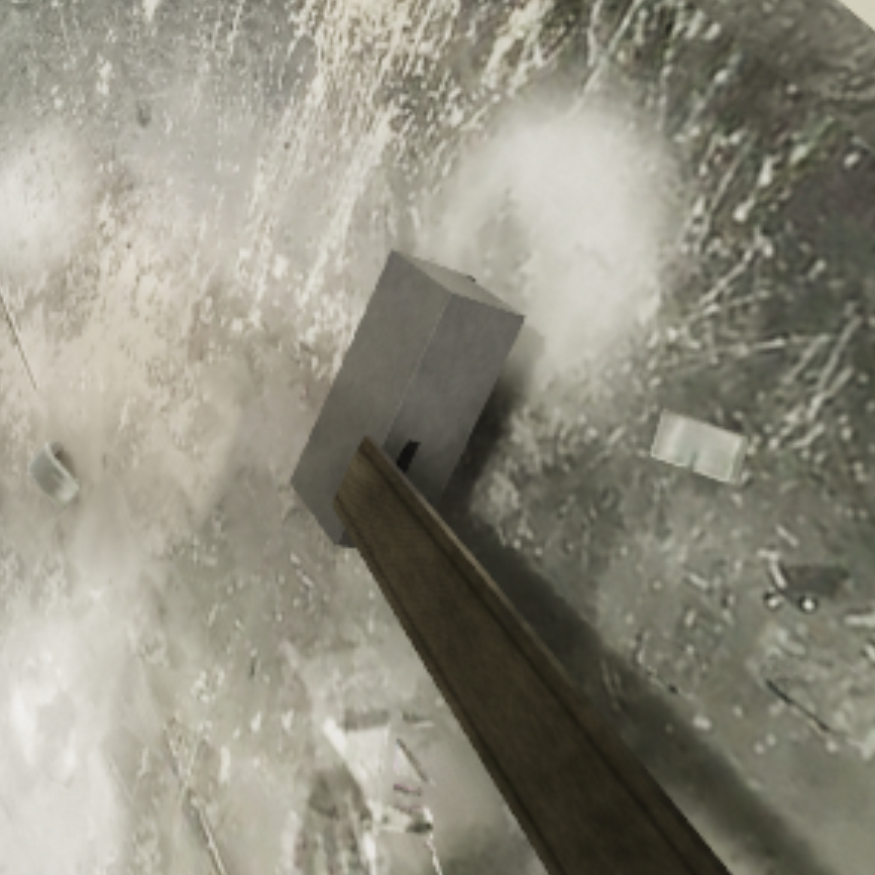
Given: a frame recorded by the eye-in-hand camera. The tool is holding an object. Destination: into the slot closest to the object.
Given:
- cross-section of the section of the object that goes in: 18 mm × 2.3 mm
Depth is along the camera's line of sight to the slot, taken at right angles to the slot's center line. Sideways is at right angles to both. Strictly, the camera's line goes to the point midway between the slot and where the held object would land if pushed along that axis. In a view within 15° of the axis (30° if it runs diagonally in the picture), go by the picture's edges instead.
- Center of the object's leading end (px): x=351, y=471
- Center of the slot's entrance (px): x=395, y=479
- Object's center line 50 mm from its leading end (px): x=453, y=620
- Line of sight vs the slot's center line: 40°
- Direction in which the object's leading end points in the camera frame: [-0.36, -0.39, 0.85]
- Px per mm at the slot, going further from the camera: 3.5
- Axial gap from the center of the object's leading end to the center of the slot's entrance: 2 mm
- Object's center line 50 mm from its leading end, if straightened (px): x=468, y=612
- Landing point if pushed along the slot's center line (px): x=346, y=465

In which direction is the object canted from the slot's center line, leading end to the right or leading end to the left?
Right

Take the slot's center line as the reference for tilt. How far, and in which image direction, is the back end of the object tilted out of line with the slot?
3° to the left

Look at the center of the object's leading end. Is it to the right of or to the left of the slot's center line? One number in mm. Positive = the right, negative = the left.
-6

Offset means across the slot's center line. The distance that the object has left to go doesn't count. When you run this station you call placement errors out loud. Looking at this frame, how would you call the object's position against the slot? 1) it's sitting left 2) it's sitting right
1

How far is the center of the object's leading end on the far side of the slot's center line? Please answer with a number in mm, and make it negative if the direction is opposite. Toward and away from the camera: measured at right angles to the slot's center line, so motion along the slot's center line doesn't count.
-12

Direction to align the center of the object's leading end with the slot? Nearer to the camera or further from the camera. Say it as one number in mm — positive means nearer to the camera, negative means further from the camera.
-12
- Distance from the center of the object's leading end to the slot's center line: 13 mm
